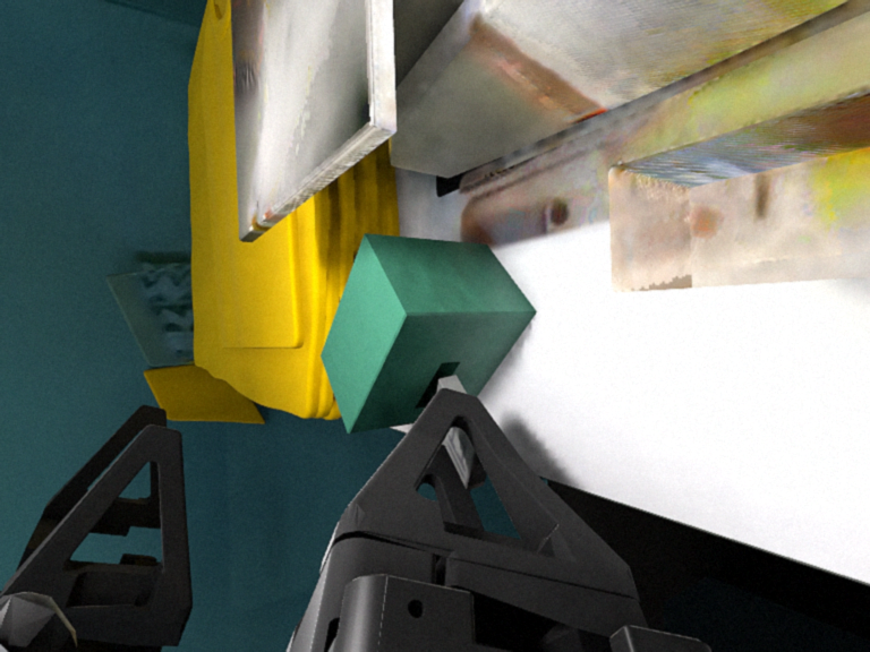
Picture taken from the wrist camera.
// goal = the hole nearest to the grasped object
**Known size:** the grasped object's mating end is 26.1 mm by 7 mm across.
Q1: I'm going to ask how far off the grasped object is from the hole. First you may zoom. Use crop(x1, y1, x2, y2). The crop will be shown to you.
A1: crop(370, 360, 540, 530)
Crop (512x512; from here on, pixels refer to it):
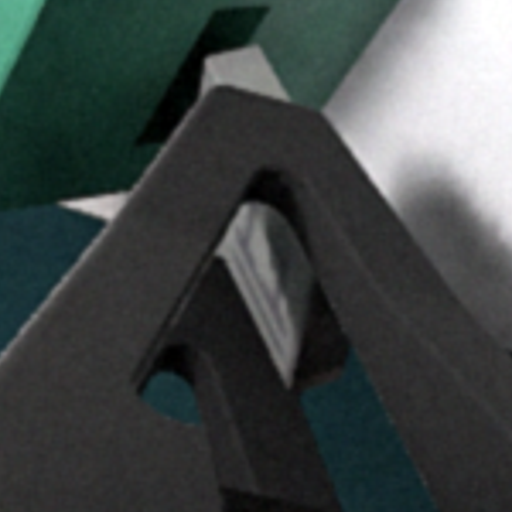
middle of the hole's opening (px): (200, 78)
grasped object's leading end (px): (219, 114)
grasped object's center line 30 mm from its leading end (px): (318, 312)
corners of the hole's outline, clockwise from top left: (214, 9), (272, 4), (187, 139), (132, 146)
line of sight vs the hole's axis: 61.2°
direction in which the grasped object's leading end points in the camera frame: [-0.37, -0.66, 0.66]
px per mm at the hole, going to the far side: 3.8
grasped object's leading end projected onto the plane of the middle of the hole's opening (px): (205, 87)
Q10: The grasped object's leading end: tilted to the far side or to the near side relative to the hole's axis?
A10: far side
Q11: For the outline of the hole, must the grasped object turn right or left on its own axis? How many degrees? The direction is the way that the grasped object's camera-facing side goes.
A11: right, 16.2°
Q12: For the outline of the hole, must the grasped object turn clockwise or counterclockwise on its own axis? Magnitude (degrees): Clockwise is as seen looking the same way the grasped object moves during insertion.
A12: clockwise, 16.2°
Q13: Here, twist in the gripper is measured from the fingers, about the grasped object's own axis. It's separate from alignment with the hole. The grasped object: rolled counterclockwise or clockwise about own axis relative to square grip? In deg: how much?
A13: counterclockwise, 15.9°
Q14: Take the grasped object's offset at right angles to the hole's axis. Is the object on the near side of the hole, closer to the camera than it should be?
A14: No
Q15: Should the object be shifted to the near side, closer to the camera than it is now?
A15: Yes
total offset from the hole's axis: 2.8 mm
